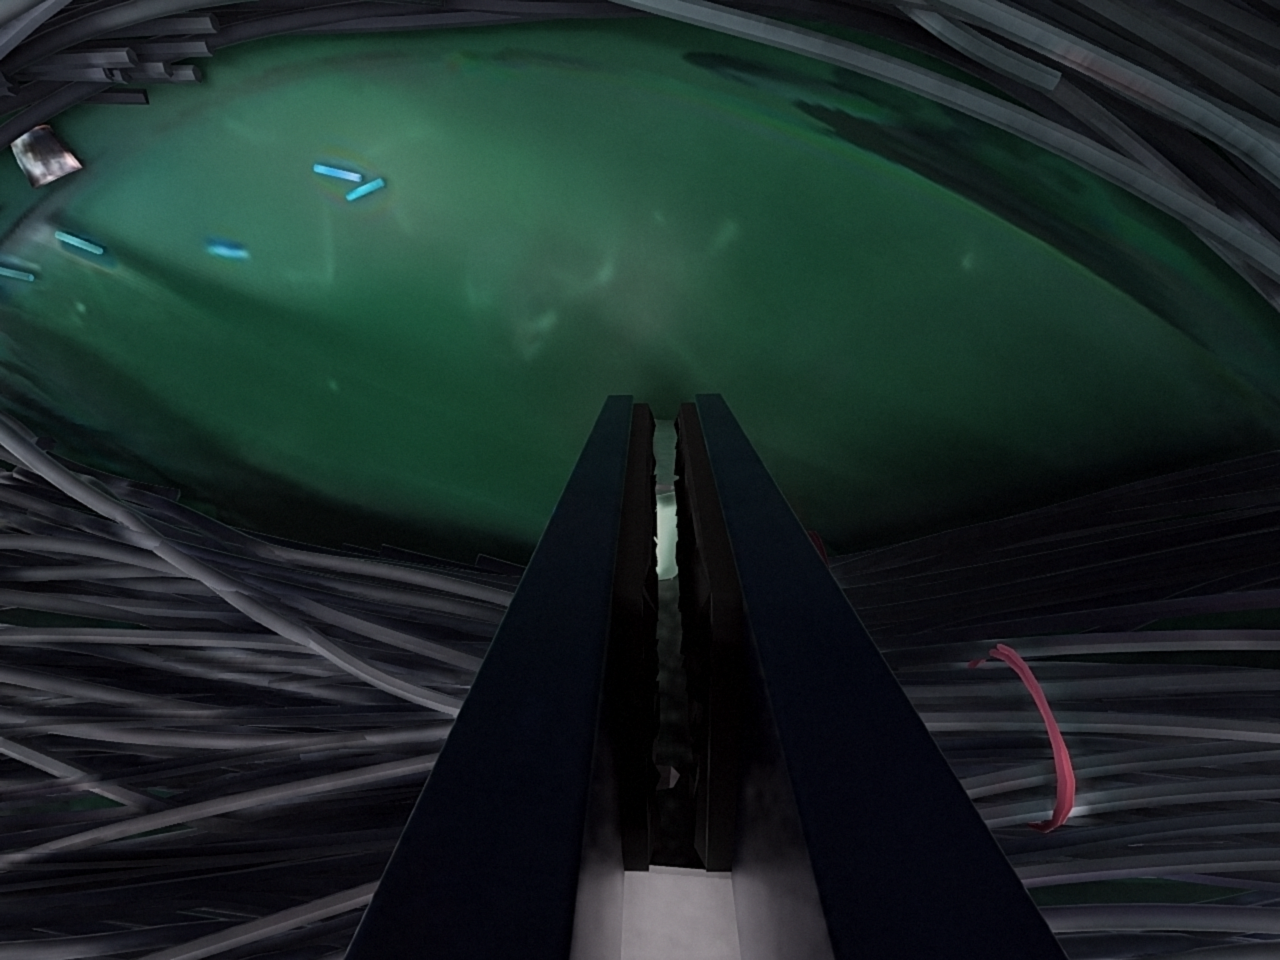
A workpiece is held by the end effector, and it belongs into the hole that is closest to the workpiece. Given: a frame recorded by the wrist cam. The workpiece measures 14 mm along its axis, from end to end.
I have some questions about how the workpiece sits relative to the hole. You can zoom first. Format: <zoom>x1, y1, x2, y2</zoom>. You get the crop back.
<zoom>590, 440, 770, 620</zoom>
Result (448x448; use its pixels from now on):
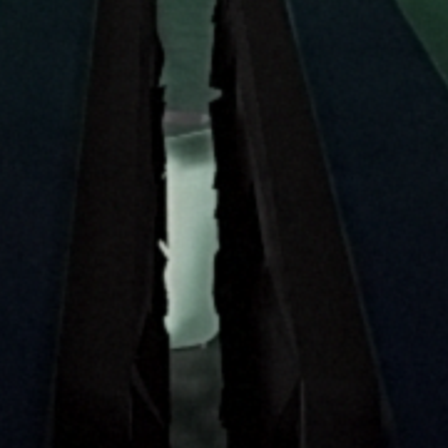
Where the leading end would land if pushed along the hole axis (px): (185, 354)
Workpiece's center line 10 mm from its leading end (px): (186, 200)
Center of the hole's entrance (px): (174, 338)
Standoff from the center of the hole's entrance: 0.1 mm
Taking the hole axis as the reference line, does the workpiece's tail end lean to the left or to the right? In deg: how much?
Left, 3 degrees
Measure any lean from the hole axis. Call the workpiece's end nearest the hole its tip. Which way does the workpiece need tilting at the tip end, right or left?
Left
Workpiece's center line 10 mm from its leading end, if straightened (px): (196, 200)
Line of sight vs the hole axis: 62 degrees
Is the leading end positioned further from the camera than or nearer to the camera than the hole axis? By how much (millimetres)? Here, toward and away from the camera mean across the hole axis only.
Nearer, 2.0 mm
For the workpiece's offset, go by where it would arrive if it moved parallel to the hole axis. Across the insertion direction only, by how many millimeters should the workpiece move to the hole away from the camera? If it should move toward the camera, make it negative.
+2.0 mm
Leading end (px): (185, 353)
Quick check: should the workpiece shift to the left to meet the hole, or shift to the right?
It should shift to the left.
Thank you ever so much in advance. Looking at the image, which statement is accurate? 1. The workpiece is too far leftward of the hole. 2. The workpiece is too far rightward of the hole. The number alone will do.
2
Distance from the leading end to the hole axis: 2.1 mm
